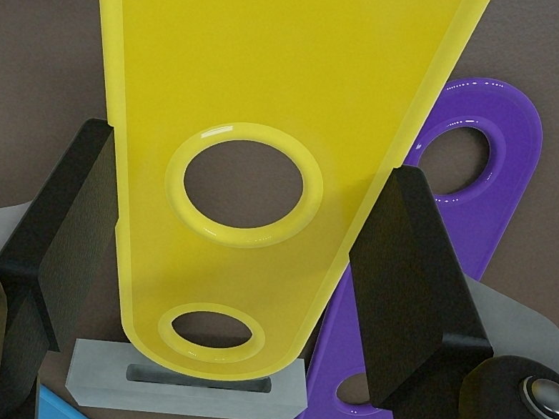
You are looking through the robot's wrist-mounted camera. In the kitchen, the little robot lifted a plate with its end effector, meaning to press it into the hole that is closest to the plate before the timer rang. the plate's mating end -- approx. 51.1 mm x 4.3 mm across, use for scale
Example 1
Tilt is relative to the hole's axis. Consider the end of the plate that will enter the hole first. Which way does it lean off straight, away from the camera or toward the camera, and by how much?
Toward the camera, 10°
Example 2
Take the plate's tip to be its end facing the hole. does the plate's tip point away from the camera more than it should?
no
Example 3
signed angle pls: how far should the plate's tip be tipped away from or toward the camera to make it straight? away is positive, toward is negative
+10°
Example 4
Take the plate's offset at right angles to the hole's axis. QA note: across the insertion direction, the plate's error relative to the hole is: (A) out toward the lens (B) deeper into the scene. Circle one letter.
A
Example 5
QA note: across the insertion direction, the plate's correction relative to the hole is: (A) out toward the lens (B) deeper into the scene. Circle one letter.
B
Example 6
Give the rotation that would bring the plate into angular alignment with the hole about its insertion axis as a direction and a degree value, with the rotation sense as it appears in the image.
anticlockwise 5 deg
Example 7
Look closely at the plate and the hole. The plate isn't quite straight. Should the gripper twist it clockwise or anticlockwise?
anticlockwise
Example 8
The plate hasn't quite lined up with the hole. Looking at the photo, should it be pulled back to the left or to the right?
It should be pulled back to the left.
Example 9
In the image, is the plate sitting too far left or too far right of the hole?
Right
